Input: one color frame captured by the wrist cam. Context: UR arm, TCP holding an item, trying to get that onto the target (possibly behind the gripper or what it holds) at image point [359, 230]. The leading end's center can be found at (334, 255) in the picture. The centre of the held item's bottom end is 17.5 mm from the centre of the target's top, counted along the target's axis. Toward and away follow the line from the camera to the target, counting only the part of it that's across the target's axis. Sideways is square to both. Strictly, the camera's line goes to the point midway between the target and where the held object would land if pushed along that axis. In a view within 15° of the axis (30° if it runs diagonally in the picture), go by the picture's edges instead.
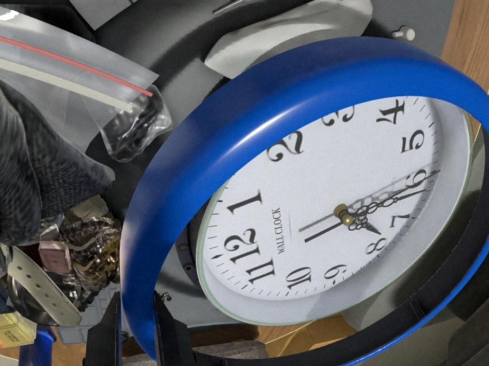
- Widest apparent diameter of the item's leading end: 399 px
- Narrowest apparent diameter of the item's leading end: 280 px
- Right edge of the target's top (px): (474, 134)
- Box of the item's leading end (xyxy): [121, 38, 485, 359]
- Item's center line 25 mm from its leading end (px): (352, 287)
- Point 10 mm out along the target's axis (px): (367, 241)
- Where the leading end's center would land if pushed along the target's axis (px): (321, 234)
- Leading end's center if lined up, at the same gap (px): (372, 249)
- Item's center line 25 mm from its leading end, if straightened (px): (354, 288)
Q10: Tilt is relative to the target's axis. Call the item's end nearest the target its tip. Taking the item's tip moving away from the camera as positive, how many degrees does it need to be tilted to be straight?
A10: -4°
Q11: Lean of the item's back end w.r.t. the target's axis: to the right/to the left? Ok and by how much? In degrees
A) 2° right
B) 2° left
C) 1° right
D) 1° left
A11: B
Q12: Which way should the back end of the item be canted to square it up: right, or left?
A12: It should be canted right.
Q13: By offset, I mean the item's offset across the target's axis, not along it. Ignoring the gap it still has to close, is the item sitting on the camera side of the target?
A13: Yes
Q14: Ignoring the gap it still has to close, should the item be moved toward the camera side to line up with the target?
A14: No
